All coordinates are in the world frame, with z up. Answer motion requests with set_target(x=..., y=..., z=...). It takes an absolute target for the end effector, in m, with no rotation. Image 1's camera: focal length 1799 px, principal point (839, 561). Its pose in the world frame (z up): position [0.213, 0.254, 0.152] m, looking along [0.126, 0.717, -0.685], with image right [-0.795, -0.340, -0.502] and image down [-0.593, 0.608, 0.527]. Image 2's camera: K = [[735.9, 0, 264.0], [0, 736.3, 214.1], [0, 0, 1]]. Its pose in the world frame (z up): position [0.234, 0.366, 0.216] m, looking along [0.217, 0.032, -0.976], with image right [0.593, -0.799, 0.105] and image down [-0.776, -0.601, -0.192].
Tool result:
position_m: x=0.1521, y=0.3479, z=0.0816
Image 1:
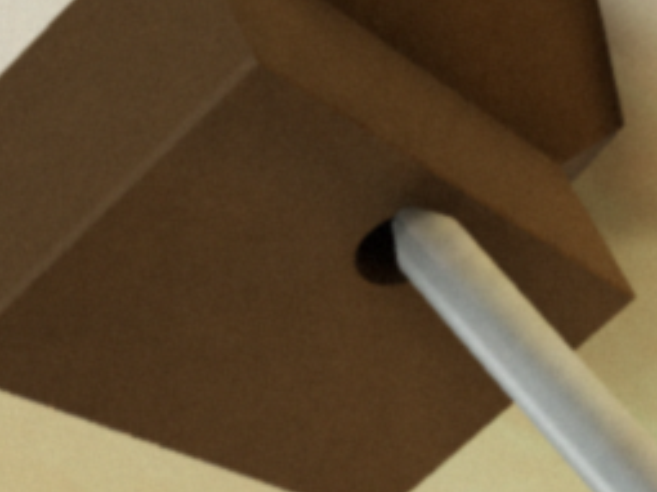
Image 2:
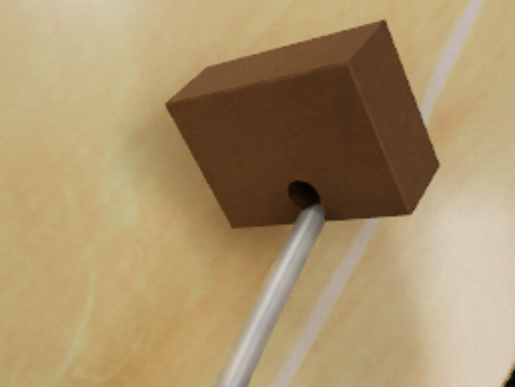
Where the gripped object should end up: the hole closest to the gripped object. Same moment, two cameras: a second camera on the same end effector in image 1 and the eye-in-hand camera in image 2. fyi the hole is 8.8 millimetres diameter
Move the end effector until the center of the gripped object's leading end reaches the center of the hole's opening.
set_target(x=0.1526, y=0.3524, z=0.0807)
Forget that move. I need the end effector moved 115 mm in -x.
set_target(x=0.0371, y=0.3479, z=0.0816)
